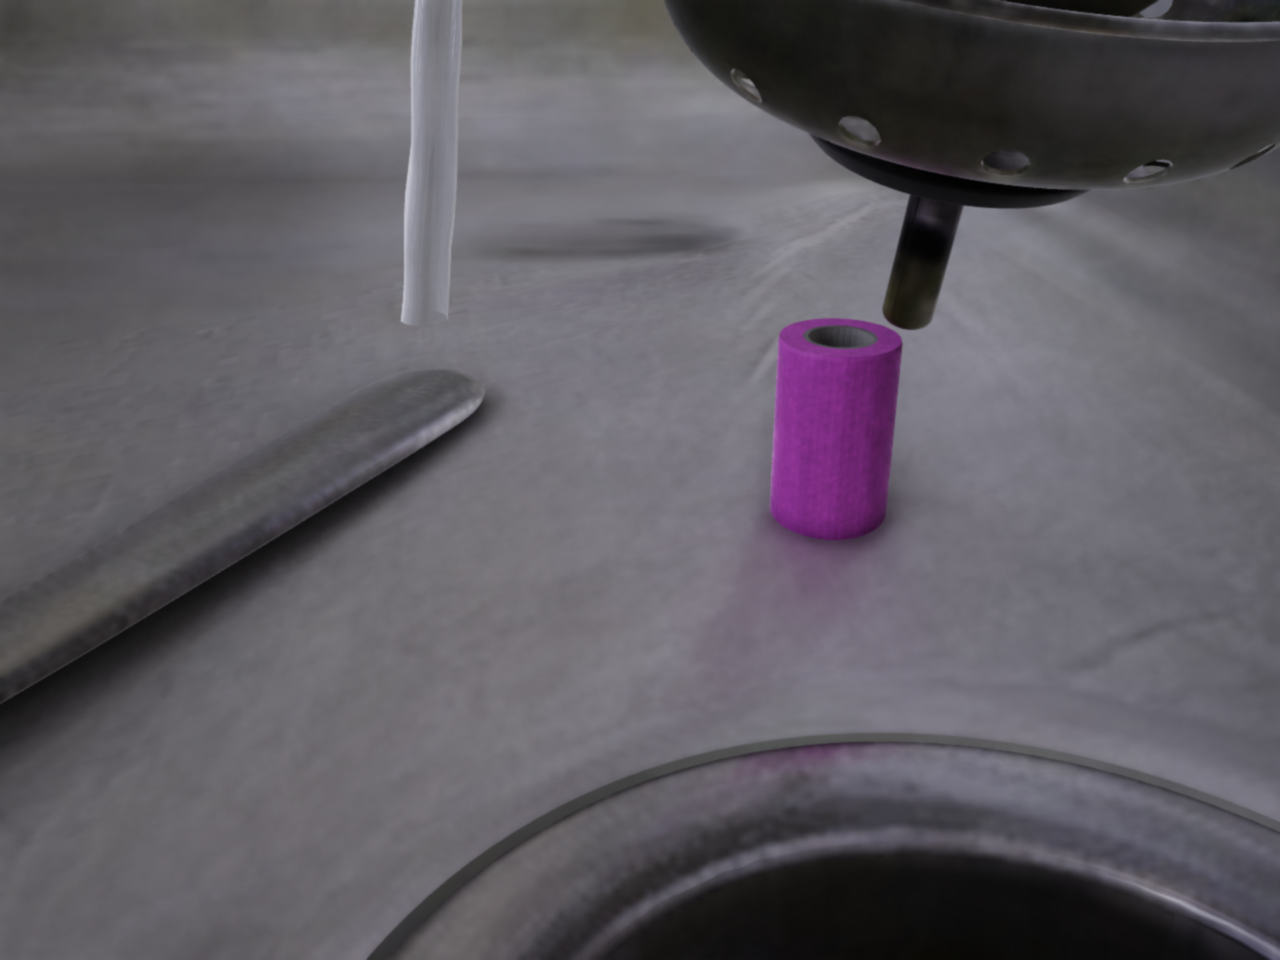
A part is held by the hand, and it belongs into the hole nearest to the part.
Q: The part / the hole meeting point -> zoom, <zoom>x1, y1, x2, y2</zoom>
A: <zoom>740, 20, 1170, 450</zoom>
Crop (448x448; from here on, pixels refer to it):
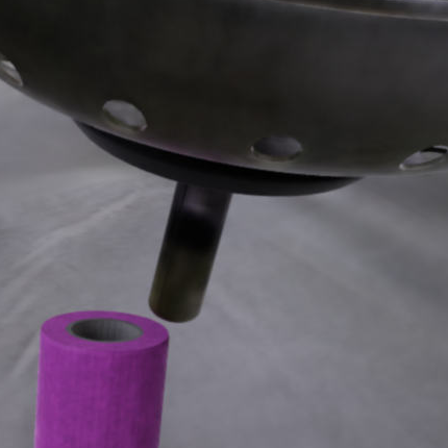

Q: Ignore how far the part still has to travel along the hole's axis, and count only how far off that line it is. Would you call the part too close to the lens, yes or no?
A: Yes

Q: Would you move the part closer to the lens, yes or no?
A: No

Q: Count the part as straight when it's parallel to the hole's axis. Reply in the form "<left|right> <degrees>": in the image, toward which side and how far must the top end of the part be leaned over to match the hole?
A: left 7.4

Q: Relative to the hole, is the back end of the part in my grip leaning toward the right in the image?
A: Yes

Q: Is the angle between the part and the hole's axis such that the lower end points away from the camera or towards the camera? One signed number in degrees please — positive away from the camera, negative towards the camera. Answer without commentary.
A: 11.9

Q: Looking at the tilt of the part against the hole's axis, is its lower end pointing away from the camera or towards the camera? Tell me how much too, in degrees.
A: 11.9 degrees away

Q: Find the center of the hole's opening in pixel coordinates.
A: (104, 330)

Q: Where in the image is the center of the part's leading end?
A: (172, 313)

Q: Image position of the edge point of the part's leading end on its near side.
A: (171, 326)

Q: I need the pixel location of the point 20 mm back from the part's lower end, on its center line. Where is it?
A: (210, 168)

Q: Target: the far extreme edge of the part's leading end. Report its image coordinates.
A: (173, 300)

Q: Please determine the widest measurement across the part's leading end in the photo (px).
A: 54

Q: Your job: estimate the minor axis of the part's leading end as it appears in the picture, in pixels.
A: 26

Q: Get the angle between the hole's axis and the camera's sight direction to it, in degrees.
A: 71.6

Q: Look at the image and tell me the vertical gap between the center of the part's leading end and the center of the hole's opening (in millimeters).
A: 4.1

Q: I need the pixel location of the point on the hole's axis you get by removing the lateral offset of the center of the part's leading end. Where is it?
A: (106, 300)

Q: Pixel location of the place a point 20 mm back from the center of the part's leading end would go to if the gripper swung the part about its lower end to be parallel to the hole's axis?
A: (187, 155)
